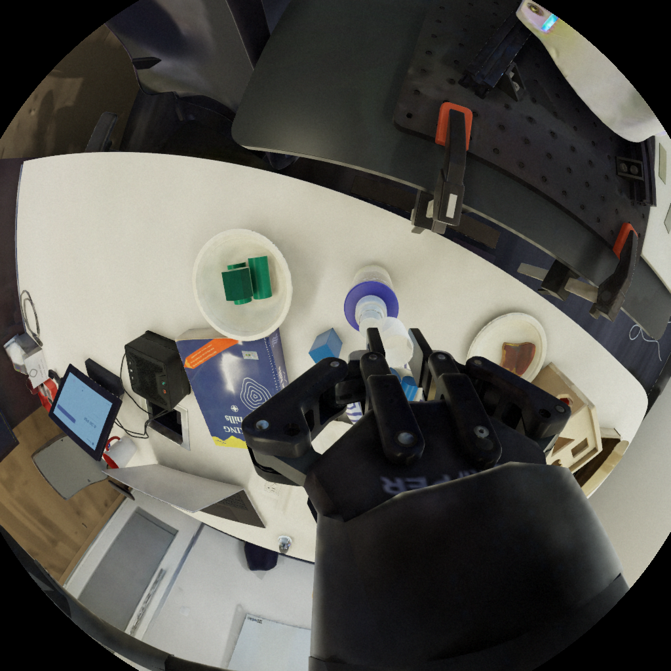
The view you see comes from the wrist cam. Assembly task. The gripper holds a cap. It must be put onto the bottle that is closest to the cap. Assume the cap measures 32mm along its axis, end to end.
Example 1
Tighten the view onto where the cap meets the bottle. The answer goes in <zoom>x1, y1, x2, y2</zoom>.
<zoom>350, 290, 450, 390</zoom>
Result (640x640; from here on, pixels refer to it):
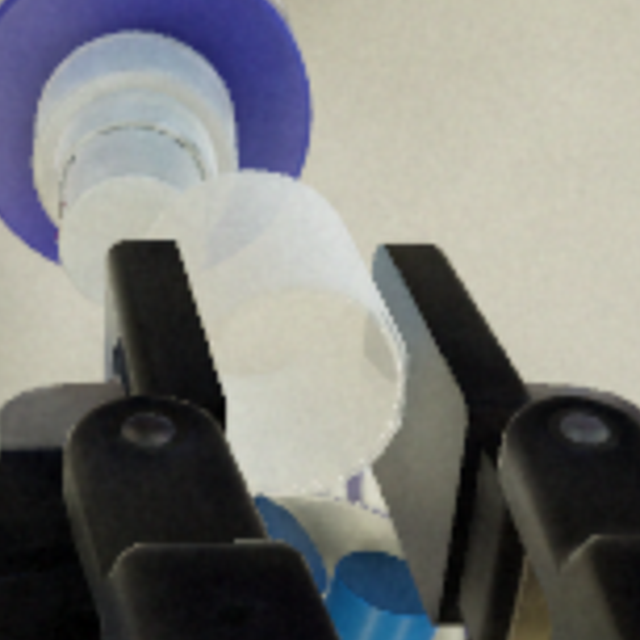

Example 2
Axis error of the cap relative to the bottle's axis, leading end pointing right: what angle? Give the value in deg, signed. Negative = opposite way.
-6.8

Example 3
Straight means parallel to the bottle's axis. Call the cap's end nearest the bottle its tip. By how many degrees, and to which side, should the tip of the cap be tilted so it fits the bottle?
6.8° to the right

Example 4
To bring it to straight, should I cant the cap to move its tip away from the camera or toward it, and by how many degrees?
Tip toward the camera, 1.9°
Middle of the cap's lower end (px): [246, 279]
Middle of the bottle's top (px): [132, 246]
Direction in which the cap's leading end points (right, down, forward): [0.03, -0.34, 0.94]
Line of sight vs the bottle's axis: 20.6°
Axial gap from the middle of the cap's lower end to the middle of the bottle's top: 10.5 mm
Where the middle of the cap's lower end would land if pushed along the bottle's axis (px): [242, 244]
